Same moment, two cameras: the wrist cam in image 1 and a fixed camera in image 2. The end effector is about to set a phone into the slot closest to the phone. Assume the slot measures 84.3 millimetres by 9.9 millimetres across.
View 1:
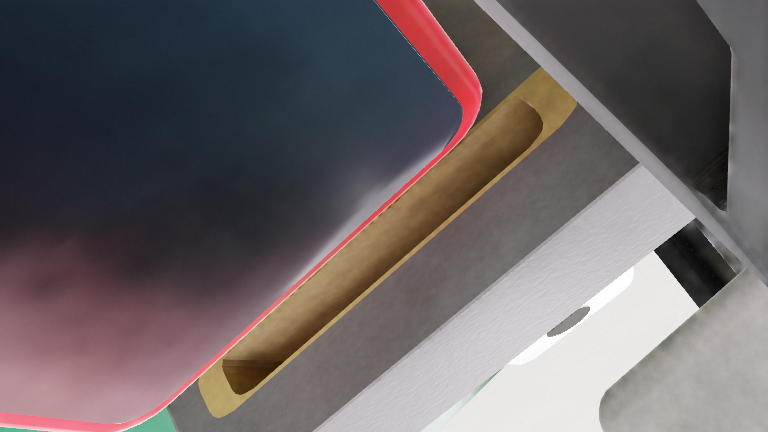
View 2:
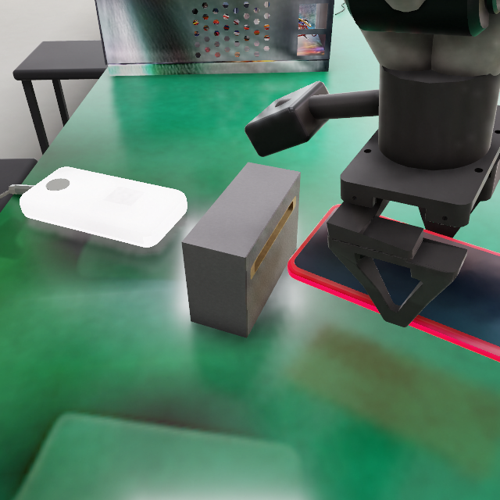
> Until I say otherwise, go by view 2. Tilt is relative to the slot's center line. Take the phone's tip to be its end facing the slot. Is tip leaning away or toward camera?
away
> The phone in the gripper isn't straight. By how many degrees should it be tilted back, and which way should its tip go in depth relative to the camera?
8°, tip toward the camera
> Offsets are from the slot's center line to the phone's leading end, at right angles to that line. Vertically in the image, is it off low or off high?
High
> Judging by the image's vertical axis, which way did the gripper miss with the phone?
Up
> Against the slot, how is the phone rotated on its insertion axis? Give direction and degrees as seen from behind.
Anticlockwise 6°
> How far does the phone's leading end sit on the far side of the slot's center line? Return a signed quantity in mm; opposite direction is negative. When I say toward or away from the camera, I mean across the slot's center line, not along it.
-3.6
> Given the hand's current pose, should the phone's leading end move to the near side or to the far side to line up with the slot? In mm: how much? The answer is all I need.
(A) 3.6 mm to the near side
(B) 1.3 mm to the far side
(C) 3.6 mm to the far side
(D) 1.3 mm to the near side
C
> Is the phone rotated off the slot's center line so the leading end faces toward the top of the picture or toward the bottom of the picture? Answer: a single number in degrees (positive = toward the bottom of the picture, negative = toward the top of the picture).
-7
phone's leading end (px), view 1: (298, 264)
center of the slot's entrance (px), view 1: (369, 256)
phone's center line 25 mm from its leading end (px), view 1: (213, 223)
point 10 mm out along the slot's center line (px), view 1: (340, 250)
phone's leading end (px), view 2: (310, 235)
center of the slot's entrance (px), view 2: (275, 233)
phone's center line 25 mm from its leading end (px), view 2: (342, 246)
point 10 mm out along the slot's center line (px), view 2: (288, 236)
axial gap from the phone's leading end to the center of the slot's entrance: 26.9 mm
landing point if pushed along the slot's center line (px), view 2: (275, 227)
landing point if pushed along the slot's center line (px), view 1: (384, 280)
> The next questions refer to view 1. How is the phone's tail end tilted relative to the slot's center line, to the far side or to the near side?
near side
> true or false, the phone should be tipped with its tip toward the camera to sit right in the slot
true
